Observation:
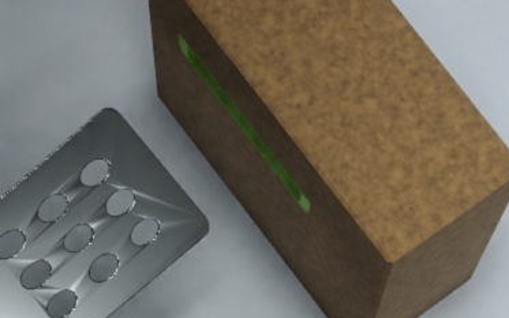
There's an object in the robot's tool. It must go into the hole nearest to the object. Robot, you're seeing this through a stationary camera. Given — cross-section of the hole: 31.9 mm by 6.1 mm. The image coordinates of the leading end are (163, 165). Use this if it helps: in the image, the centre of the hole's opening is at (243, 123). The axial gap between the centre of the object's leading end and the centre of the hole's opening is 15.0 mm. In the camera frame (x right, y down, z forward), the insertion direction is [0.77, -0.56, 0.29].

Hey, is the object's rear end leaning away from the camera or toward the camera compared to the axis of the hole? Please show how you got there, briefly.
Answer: If it were straight, the object would be seen about 81° from end-on
It's seen about 74° from end-on
Its rear end leans 81 - 74 = 7° toward the camera, so its leading end points away from the camera
So: Toward
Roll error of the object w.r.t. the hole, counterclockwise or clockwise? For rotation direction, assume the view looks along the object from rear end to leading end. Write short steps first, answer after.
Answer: Across its leading end, its midline runs from (112, 103) to (212, 226)
Matched to the hole, that would run from (108, 111) to (218, 220)
So it's rolled about 22° clockwise
So: Clockwise
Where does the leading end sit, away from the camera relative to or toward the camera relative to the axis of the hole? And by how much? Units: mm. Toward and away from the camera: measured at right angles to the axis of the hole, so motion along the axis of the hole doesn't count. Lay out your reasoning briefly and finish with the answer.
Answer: Leading end at (163, 165), hole at (243, 123)
Gap along the axis ≈ 15.0 mm
Pushed straight in, it lands at (237, 116)
Its miss has a component of 0.5 px away from the camera
Scale that way ≈ 1.22 px/mm
Offset = 0.5 / 1.22 = 0.4 mm
So: 0.4 mm away
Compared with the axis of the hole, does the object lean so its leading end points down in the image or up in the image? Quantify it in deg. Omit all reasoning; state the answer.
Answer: 6 degrees up
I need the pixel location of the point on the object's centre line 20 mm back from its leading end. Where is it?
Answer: (71, 243)
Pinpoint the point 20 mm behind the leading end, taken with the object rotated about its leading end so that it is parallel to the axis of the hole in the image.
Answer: (61, 233)
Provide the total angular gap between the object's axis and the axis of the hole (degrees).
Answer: 10
